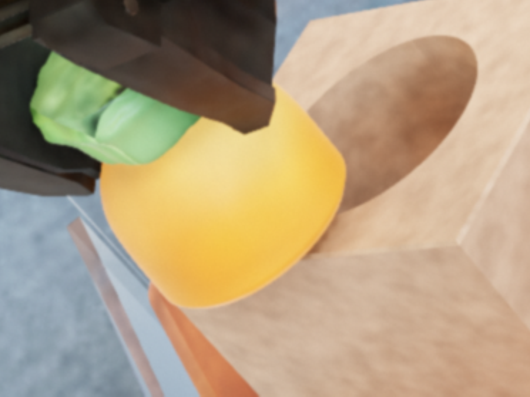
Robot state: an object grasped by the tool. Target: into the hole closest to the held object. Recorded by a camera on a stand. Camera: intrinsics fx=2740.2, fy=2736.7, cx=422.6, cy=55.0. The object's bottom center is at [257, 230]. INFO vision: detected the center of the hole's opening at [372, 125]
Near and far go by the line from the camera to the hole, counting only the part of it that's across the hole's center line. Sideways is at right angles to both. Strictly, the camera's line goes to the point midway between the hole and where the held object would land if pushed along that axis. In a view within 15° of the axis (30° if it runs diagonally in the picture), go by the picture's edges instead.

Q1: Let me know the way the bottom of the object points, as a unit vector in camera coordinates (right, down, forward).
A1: [0.54, 0.71, 0.45]

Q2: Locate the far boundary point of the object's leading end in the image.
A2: [227, 190]

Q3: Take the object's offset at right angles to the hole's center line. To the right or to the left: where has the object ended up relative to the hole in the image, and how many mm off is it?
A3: To the left, 25.6 mm

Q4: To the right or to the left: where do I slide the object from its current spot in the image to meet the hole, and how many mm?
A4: To the right, 25.6 mm

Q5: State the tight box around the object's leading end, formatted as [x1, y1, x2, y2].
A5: [166, 150, 350, 314]

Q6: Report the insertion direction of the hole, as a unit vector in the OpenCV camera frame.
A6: [0.56, 0.69, 0.46]

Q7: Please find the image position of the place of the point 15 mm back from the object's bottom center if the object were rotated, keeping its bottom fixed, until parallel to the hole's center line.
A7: [202, 168]

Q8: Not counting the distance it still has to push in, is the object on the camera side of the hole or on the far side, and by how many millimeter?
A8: On the camera side, 3.5 mm.

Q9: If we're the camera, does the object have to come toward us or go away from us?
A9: away from us

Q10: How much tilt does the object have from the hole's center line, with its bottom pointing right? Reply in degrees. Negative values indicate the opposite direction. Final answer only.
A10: -1.4

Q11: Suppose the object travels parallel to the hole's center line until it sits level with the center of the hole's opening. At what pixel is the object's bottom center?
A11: [260, 234]
